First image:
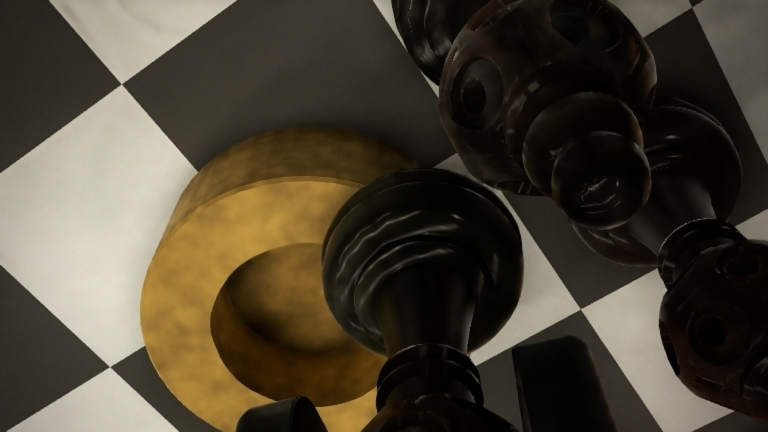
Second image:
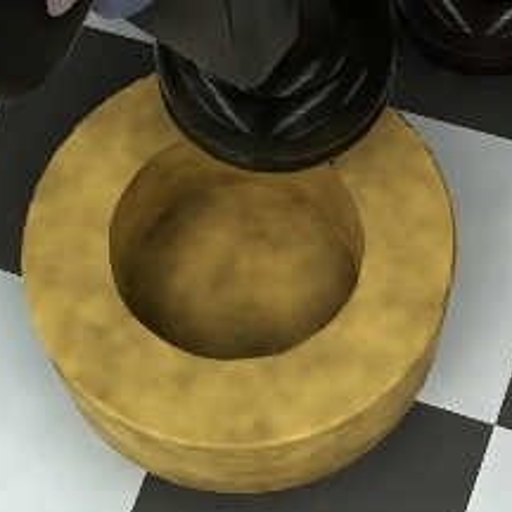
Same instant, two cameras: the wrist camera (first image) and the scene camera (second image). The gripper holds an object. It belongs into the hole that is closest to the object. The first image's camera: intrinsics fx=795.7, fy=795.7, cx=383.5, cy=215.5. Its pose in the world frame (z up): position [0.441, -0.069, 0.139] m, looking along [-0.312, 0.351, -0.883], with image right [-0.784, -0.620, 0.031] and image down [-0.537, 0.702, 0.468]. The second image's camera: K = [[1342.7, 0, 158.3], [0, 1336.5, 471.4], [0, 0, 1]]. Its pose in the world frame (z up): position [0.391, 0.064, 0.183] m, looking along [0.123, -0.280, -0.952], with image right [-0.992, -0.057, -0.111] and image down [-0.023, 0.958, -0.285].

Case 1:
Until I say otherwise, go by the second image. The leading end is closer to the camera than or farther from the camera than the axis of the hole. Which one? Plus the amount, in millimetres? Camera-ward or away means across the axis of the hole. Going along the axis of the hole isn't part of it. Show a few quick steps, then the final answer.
The second image: leading end at [275, 68], hole at [235, 240]
The first image: leading end at [422, 253], hole at [310, 330]
Let g be the gap along the axis, d the offset away from the second image's camera, and s the offset to the right in the second image
s ≈ 6.5 mm
In the second image it looks 19.8 mm out along the axis: 0.45 g + 0.89 d - 0.04 s = 19.8
In the first image it looks -12.0 mm out along the axis: 0.59 g - 0.73 d + 0.35 s = -12.0
Solving: g = 2.3 mm, d = 21.4 mm
Answer: farther, 21.4 mm
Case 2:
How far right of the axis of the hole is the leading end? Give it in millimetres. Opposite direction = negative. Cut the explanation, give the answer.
6.5
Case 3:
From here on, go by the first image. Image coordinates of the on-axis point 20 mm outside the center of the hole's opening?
[302, 420]
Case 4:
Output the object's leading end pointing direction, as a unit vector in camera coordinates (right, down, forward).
[0.00, -0.53, 0.85]
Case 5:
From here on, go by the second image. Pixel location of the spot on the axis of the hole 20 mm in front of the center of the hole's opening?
[224, 154]
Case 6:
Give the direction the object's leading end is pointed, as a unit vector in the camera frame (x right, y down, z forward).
[0.09, 0.21, 0.97]
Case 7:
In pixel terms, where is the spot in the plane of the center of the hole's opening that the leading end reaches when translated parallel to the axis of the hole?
[275, 78]
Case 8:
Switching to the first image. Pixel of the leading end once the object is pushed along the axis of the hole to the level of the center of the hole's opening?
[421, 245]
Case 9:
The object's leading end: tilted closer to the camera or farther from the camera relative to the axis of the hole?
closer
